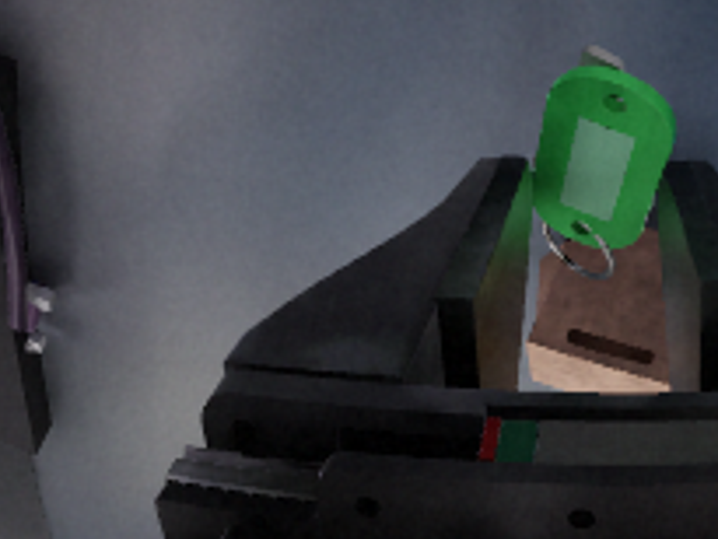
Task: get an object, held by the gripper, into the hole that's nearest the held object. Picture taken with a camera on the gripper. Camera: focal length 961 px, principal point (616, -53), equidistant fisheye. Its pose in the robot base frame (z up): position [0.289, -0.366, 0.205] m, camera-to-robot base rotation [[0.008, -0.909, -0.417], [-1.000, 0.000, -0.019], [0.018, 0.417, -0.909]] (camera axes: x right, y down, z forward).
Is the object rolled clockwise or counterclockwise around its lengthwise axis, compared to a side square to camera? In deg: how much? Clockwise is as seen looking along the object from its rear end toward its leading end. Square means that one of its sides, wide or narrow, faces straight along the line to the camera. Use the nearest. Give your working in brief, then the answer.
Across its leading end, its midline runs from (554, 252) to (590, 281)
Square to the camera, that would run from (548, 261) to (595, 271)
So it's rolled about 29° clockwise
Answer: Clockwise, 29°
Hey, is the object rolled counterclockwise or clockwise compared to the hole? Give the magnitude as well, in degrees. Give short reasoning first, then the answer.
Across its leading end, its midline runs from (554, 252) to (590, 281)
Matched to the hole, that would run from (549, 258) to (594, 275)
So it's rolled about 20° clockwise
Answer: Clockwise, 20°
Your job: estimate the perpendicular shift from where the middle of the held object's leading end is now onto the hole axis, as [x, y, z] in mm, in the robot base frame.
[-1.4, -7.8, 4.3]
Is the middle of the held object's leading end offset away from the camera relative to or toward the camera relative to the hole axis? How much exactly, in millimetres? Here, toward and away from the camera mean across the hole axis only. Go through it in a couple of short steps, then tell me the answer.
Leading end at (572, 267), hole at (609, 347)
Gap along the axis ≈ 31.6 mm
Pushed straight in, it lands at (575, 329)
Its miss has a component of 18.0 px away from the camera
Scale that way ≈ 3.88 px/mm
Offset = 18.0 / 3.88 = 4.6 mm
Answer: Away, 4.6 mm
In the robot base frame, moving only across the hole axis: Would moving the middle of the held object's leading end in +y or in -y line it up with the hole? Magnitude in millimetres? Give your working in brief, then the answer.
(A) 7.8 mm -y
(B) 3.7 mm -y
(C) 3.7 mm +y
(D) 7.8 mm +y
Move right ≈ 7.7 mm, along [0.00, -1.00, -0.01]
Move away from the camera ≈ -4.6 mm, along [0.31, 0.02, -0.95]
y: 7.7 × -1.0 + -4.6 × 0.02 = -7.8 mm
Answer: A
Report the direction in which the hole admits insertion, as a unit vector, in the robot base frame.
[-0.95, 0.00, -0.31]
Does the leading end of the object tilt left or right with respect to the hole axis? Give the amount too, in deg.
Left, 7°
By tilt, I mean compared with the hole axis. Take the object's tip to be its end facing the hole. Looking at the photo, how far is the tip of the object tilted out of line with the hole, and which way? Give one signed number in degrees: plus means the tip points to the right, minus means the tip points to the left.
-7°
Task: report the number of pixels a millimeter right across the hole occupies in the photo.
4.4
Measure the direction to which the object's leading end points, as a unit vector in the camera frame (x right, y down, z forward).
[-0.14, 0.74, 0.65]
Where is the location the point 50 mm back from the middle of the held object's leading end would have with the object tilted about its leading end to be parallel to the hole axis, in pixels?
(565, 122)
